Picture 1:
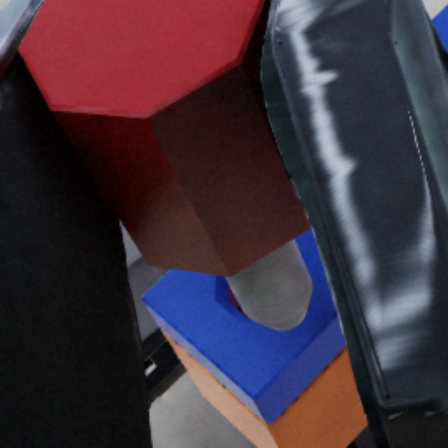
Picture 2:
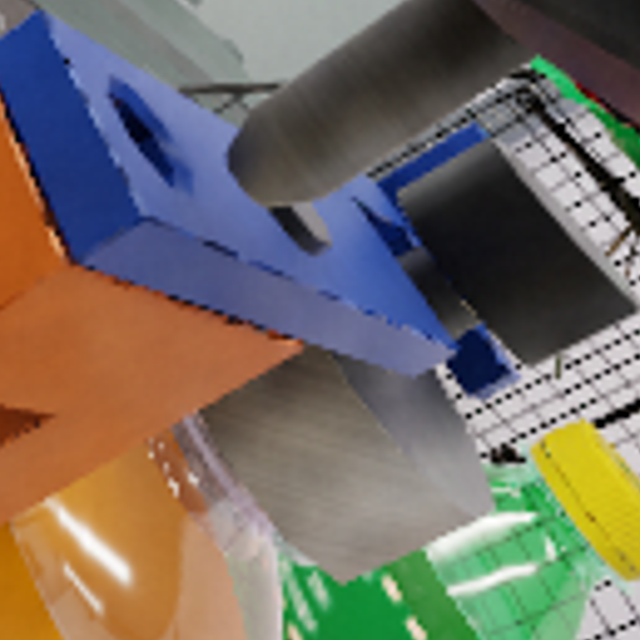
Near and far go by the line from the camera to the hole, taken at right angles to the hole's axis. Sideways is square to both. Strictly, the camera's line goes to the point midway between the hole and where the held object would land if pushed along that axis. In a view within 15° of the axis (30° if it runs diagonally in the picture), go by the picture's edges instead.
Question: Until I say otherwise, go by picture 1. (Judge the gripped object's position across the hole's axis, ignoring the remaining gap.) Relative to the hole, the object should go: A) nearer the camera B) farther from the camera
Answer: B
